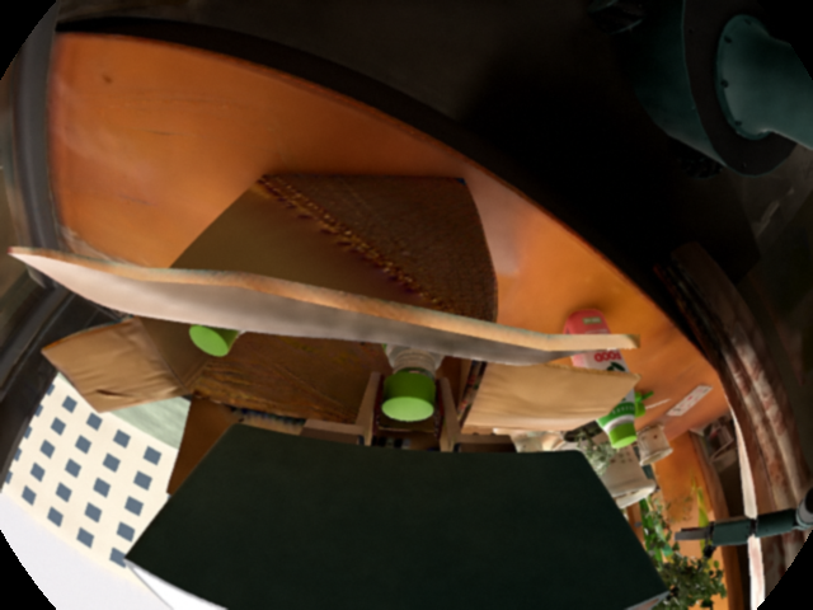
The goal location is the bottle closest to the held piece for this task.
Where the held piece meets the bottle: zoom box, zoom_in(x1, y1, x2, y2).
zoom_in(340, 310, 470, 440)
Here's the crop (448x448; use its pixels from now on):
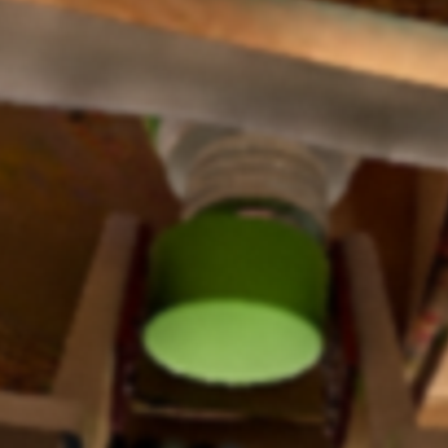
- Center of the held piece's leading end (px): (237, 264)
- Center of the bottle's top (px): (254, 238)
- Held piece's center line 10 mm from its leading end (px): (234, 313)
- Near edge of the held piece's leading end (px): (239, 213)
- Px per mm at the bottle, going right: 5.6
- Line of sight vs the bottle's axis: 55°
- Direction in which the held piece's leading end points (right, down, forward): [0.05, -0.68, 0.73]
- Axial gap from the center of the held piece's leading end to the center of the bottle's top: 5 mm
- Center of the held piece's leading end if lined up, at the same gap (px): (252, 264)
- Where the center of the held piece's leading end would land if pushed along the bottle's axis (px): (239, 238)
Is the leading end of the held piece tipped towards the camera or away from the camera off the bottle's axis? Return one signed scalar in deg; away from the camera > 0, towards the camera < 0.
-1
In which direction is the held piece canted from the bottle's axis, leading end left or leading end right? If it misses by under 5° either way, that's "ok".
ok
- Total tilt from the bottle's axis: 1°
